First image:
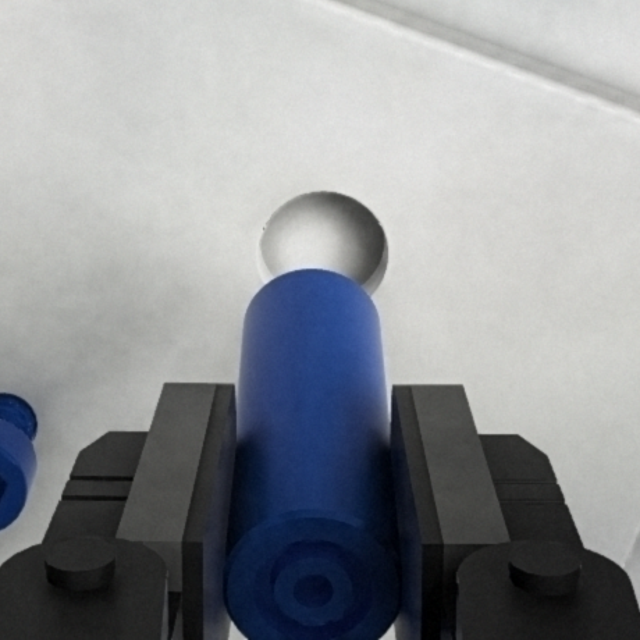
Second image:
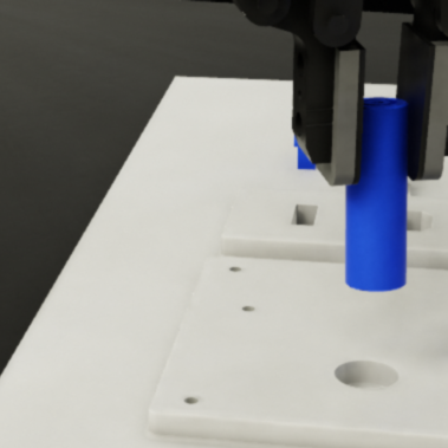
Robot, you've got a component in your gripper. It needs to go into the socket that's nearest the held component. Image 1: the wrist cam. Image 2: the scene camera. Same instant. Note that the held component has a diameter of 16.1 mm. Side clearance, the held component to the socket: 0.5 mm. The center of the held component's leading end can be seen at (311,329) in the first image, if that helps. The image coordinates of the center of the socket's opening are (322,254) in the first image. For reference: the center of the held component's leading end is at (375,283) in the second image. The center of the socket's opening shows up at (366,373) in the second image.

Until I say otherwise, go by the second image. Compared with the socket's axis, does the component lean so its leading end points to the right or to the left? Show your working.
Leading end at (375,283)
30 mm back along its center line: (376,174)
If it were straight, that would be at (380,178)
The difference has a component of 4.5 px to the left
At about 3.88 px/mm, that's 4.5 / 3.88 = 1.2 mm
Its tail end leans asin(1.2 / 30) = 2° that way, so its leading end points to the right
=> right

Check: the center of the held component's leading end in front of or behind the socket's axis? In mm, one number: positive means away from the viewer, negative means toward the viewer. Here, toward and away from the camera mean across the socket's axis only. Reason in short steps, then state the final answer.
The second image: leading end at (375,283), socket at (366,373)
The first image: leading end at (311,329), socket at (322,254)
Let g be the gap along the axis, d the offset away from the second image's camera, and s the offset to the right in the second image
s ≈ 1.2 mm
In the second image it looks 24.2 mm out along the axis: 0.9 g + 0.44 d = 24.2
In the first image it looks 8.6 mm out along the axis: 0.3 g + 0.89 d - 0.34 s = 8.6
Solving: g = 26.3 mm, d = 1.3 mm
=> 1.3

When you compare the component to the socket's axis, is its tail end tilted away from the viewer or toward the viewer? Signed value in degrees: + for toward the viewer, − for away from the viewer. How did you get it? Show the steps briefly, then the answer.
If it were straight, the component would be seen about 67° from end-on
It's seen about 74° from end-on
Its tail end leans 74 - 67 = 7° away from the viewer, so its leading end points toward the viewer
=> -7
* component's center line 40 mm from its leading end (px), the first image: (313,529)
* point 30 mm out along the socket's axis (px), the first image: (325,332)
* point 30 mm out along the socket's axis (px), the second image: (371,272)
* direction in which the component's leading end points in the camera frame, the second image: [0.04, 0.97, 0.25]
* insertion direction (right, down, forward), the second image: [0.03, 0.93, 0.37]
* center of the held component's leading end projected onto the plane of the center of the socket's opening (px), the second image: (371,372)
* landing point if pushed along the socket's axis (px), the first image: (310,261)

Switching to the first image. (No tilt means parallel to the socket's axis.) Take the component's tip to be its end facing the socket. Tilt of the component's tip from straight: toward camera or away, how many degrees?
Toward, 8°

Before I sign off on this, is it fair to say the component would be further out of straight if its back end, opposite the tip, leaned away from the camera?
Yes
